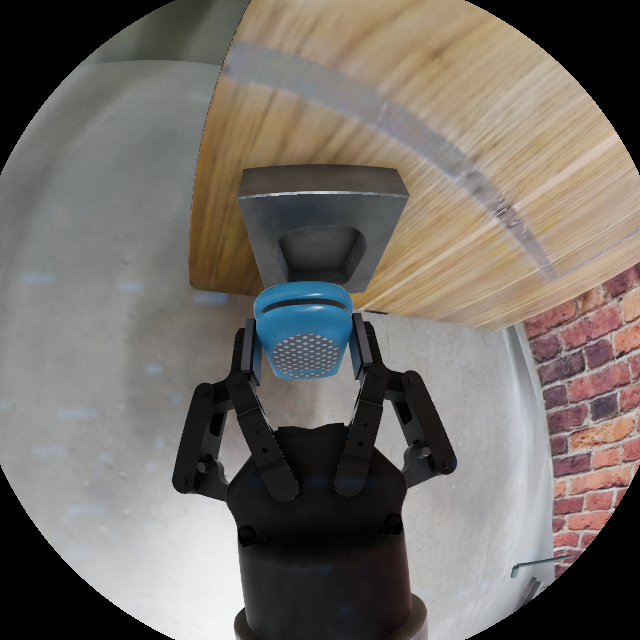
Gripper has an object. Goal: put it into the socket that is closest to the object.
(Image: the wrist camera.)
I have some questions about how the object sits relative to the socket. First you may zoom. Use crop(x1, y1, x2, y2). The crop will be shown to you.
crop(180, 180, 440, 440)
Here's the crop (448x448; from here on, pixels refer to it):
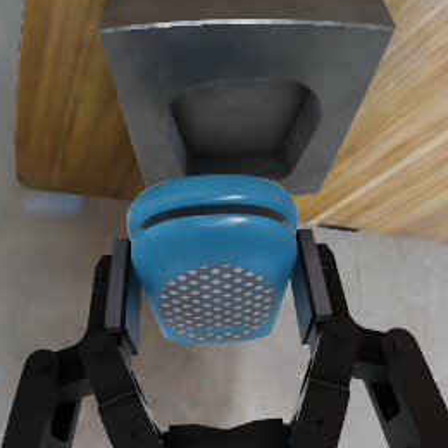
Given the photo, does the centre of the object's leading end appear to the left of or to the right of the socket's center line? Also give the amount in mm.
left, 14.2 mm
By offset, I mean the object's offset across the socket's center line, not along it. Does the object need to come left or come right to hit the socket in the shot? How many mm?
Right, 14.2 mm
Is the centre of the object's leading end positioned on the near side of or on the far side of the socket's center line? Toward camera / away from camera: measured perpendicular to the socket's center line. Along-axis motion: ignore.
far side
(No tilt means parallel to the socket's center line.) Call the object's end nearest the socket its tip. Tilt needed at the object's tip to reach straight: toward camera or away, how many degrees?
Toward, 10°
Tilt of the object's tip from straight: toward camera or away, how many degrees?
Away, 10°
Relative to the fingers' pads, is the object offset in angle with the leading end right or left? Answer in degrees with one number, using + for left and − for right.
0
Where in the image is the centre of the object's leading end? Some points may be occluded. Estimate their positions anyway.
[212, 236]
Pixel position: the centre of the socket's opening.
[241, 140]
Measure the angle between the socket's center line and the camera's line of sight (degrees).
56°
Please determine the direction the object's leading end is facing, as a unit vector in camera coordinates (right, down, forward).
[-0.08, -0.86, 0.50]
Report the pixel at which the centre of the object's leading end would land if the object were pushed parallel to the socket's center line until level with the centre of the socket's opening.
[207, 147]
